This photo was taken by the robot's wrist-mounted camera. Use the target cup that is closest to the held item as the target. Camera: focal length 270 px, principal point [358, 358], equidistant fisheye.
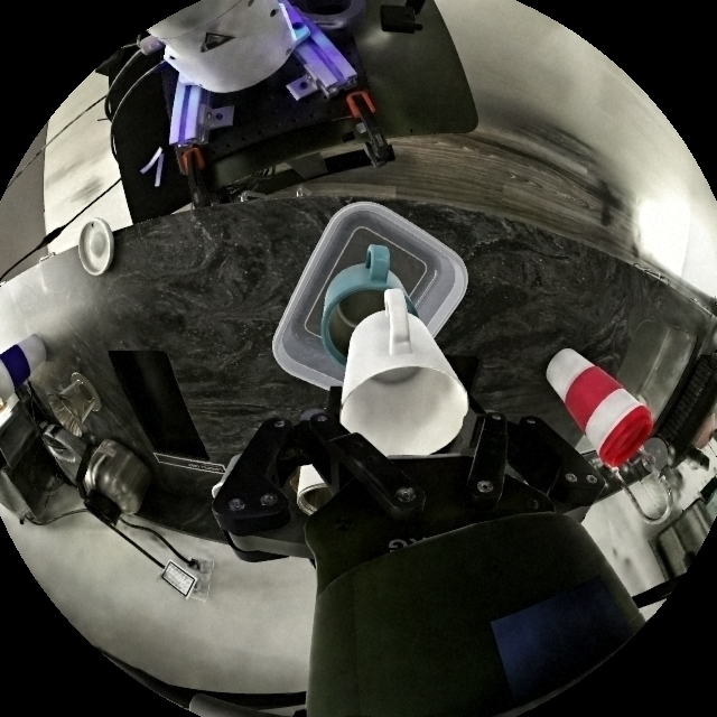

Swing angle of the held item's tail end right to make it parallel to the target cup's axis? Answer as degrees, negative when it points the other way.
2
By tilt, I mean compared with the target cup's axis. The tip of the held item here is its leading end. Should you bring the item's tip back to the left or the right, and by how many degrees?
The left, 2°
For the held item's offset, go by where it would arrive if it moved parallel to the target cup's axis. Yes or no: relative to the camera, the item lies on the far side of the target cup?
Yes
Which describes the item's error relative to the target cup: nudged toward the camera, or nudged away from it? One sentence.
It's nudged away from the camera.
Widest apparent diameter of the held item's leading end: 81 px
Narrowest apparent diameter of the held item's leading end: 71 px
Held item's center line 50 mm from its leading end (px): [398, 385]
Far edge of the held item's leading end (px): [397, 380]
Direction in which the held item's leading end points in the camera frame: [0.00, -0.51, 0.86]
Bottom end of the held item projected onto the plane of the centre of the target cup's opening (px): [388, 342]
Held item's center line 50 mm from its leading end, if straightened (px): [400, 385]
